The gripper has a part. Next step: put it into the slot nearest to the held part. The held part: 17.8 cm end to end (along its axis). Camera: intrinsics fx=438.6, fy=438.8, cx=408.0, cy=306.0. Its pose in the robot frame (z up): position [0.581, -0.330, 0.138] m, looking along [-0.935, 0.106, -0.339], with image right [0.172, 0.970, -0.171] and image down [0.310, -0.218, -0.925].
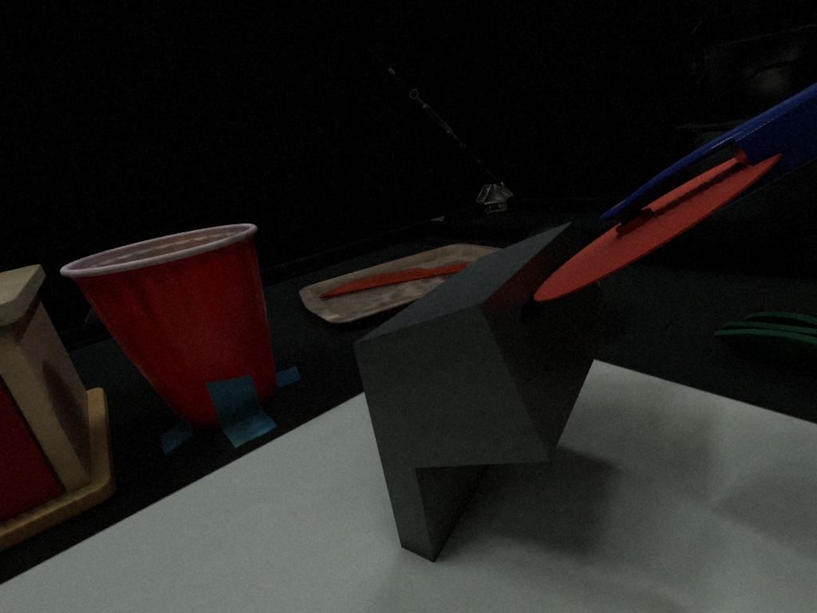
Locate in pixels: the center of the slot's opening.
[553, 282]
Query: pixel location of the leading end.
[535, 294]
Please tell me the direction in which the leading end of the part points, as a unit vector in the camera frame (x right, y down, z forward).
[-0.72, 0.51, 0.47]
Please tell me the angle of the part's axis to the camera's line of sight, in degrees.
76
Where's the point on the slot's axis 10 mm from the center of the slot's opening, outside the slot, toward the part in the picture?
[584, 272]
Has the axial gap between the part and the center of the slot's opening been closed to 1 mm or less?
yes
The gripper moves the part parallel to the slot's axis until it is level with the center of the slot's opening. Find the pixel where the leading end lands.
[531, 295]
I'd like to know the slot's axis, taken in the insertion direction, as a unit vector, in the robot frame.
[-0.63, -0.71, -0.33]
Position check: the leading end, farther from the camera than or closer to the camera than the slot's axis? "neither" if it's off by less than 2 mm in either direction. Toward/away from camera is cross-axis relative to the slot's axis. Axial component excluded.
closer
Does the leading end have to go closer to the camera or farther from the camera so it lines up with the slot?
farther
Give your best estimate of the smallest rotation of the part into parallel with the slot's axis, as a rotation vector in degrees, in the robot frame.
[-6, 11, -11]
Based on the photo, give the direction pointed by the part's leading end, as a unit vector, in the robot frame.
[-0.41, -0.76, -0.51]
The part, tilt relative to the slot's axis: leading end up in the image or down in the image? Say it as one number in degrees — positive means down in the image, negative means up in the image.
14
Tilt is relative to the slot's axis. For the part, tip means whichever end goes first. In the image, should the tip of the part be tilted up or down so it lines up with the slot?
up
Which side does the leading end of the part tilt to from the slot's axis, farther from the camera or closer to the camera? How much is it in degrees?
8° closer
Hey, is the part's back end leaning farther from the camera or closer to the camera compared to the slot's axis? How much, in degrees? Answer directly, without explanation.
8° farther
